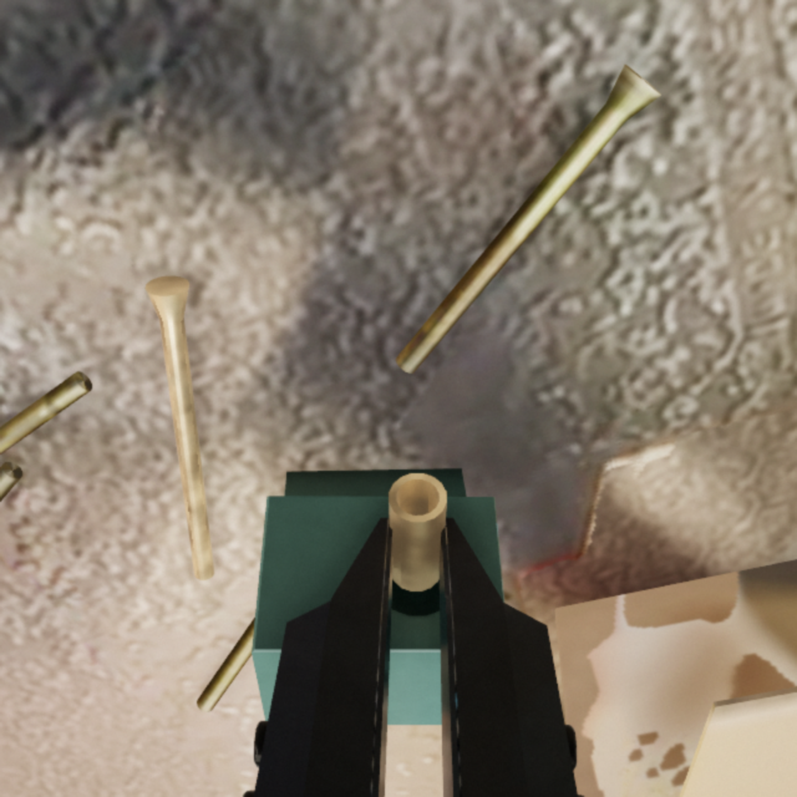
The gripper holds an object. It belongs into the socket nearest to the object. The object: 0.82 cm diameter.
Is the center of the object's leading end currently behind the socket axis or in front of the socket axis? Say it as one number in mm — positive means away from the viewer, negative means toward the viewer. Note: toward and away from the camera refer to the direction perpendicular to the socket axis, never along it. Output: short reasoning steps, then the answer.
Leading end at (415, 568), socket at (416, 577)
Gap along the axis ≈ 2.7 mm
Pushed straight in, it lands at (415, 576)
Its miss has a component of 0.5 px away from the viewer
Scale that way ≈ 5.41 px/mm
Offset = 0.5 / 5.41 = 0.1 mm
Answer: +0.1
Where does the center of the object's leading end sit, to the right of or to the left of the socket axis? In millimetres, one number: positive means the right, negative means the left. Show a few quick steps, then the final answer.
Leading end at (415, 568), socket at (416, 577)
Gap along the axis ≈ 2.7 mm
Pushed straight in, it lands at (415, 576)
Its miss has a component of 1.4 px to the left
Scale that way ≈ 6.2 px/mm
Offset = 1.4 / 6.2 = 0.2 mm
Answer: -0.2
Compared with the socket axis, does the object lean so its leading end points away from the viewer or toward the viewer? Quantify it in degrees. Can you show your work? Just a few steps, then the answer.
If it were straight, the object would be seen about 31° from end-on
It's seen about 29° from end-on
Its back end leans 31 - 29 = 2° toward the viewer, so its leading end points away from the viewer
Answer: 2° away
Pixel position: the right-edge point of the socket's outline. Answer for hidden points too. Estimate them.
(460, 580)
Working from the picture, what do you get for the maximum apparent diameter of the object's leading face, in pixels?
53
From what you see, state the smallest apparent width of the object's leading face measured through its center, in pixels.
46
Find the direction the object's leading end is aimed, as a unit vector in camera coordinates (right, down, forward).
[0.00, 0.63, 0.78]
